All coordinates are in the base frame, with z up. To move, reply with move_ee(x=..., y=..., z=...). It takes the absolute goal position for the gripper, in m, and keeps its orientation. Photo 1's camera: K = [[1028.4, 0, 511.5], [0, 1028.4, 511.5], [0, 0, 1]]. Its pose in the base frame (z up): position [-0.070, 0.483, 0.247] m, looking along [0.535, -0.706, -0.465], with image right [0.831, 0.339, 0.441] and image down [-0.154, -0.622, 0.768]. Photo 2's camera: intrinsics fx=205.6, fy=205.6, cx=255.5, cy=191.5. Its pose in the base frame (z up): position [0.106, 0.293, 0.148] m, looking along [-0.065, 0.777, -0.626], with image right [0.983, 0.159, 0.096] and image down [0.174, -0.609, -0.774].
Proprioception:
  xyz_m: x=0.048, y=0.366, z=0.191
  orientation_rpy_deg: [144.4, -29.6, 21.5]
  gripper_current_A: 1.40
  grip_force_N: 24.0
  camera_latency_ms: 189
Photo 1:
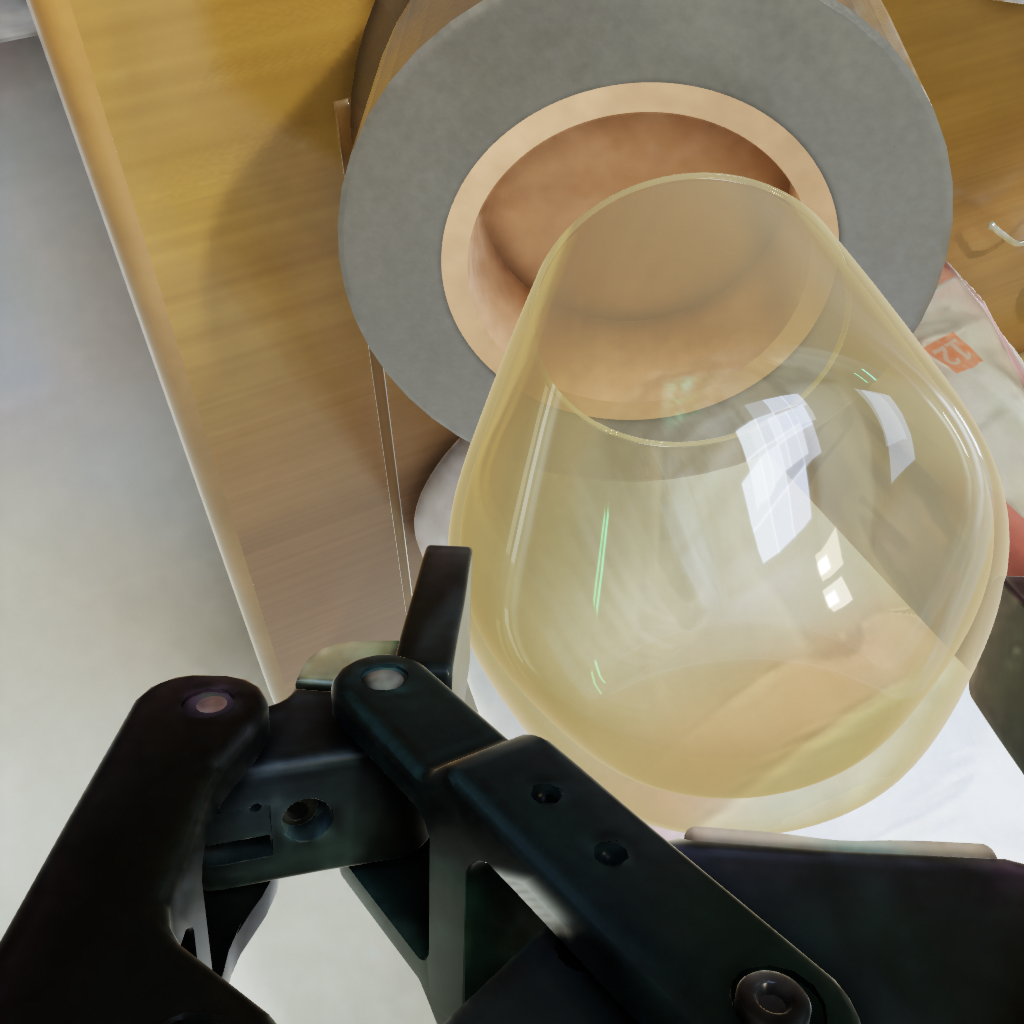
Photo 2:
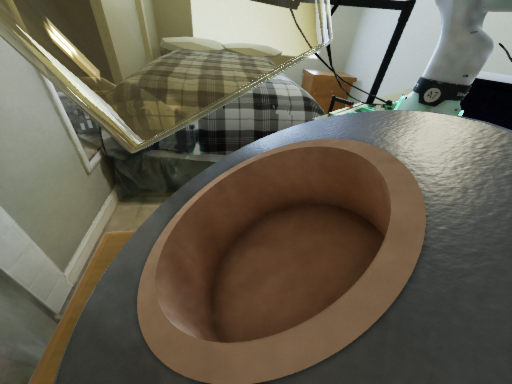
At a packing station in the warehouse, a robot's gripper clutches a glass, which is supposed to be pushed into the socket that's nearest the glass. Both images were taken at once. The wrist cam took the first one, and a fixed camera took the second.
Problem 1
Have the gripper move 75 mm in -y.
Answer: move_ee(x=0.048, y=0.291, z=0.191)
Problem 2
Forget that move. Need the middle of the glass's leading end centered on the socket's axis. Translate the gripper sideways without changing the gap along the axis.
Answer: move_ee(x=0.045, y=0.351, z=0.189)
